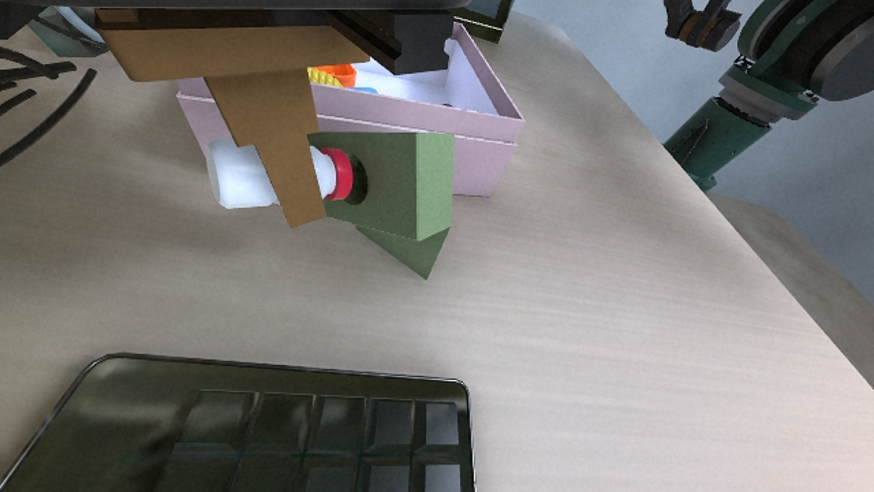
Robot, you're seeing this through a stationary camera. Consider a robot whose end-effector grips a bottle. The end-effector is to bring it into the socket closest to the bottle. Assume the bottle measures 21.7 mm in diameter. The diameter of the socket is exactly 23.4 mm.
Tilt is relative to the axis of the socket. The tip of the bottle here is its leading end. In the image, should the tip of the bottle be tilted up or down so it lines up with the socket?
up
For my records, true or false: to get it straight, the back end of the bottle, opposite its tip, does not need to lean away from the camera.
True
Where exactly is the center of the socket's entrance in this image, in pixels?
x=349, y=179
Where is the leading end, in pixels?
x=341, y=174
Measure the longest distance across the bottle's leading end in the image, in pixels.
50 px
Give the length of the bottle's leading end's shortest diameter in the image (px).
23 px
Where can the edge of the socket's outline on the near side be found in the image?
x=367, y=177
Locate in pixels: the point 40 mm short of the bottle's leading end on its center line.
x=228, y=174
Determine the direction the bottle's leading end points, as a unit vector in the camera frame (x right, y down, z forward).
[0.70, -0.18, 0.69]
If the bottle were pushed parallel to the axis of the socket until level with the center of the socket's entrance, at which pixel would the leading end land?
x=350, y=173
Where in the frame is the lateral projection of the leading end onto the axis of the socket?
x=340, y=180
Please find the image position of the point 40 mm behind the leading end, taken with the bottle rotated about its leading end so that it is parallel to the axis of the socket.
x=237, y=186
